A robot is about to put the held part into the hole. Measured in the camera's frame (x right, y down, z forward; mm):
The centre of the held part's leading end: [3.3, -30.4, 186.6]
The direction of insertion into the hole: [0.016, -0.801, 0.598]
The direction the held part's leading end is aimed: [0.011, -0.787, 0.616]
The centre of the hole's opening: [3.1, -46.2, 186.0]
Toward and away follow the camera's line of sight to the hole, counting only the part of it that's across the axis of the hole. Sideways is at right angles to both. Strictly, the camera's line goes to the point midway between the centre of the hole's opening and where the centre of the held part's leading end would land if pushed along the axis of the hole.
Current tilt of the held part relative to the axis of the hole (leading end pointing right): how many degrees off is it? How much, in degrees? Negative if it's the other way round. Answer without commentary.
0
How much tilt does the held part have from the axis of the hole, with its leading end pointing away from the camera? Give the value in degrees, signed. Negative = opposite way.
1
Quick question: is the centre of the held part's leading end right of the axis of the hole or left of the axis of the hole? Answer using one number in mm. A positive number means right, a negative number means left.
0.3
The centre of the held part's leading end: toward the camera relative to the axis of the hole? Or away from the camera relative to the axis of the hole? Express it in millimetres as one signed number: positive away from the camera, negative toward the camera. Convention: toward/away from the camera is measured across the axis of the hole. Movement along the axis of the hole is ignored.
9.9
